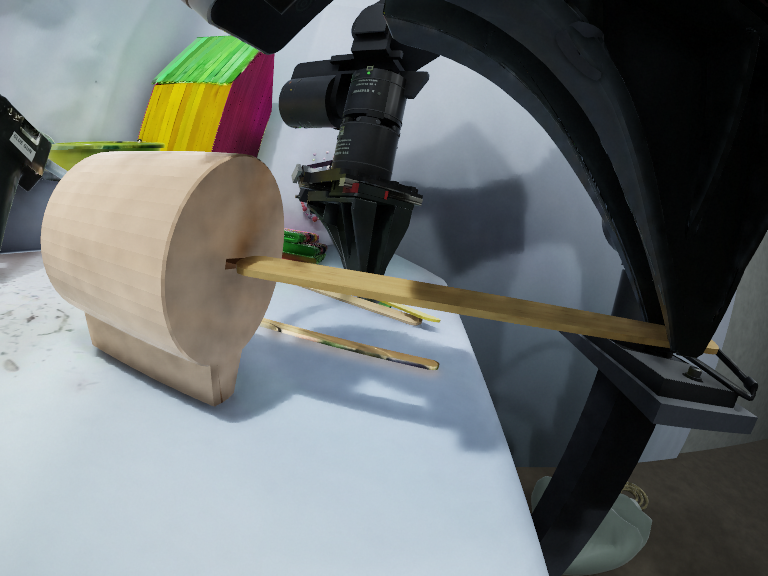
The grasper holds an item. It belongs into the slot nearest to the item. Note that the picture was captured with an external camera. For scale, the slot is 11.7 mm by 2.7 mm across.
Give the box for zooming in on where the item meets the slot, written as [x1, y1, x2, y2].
[200, 190, 380, 370]
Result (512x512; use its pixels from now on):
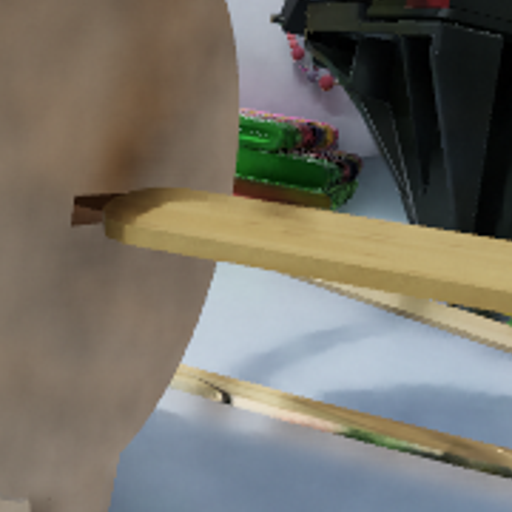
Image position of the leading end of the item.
(113, 207)
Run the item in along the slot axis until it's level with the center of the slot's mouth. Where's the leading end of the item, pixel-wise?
(105, 205)
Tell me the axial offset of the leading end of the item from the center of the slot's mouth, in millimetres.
0.9
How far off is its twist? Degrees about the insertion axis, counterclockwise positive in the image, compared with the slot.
+15
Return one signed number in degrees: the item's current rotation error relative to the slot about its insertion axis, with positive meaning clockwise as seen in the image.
-15
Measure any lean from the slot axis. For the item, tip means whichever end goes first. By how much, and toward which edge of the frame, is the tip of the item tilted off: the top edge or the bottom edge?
3° toward the bottom edge
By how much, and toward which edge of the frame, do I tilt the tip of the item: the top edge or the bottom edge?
3° toward the top edge
